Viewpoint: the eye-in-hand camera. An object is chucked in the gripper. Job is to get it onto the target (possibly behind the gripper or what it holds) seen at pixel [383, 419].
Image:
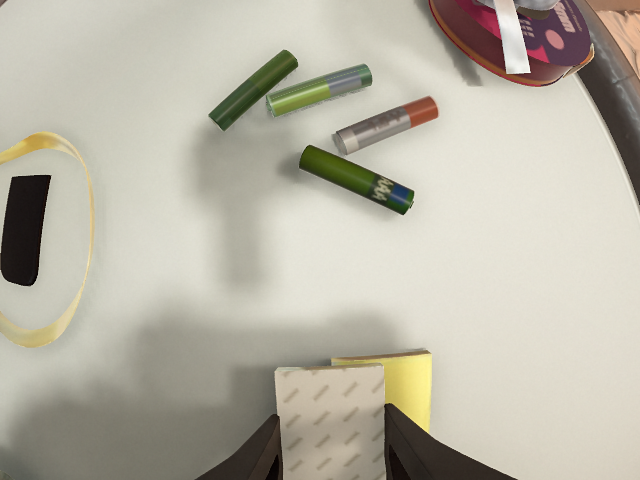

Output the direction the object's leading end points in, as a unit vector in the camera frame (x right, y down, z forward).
[0.02, 0.21, 0.98]

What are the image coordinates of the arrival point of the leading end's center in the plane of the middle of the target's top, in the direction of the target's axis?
x=332, y=421

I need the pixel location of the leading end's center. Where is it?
x=332, y=430

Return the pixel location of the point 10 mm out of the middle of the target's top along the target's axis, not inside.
x=387, y=430

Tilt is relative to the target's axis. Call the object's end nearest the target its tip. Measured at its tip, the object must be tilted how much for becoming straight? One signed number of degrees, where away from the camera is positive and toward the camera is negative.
-6.6°

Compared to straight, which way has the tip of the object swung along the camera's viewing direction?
Away from the camera

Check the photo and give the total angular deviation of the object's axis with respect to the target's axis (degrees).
6.7°
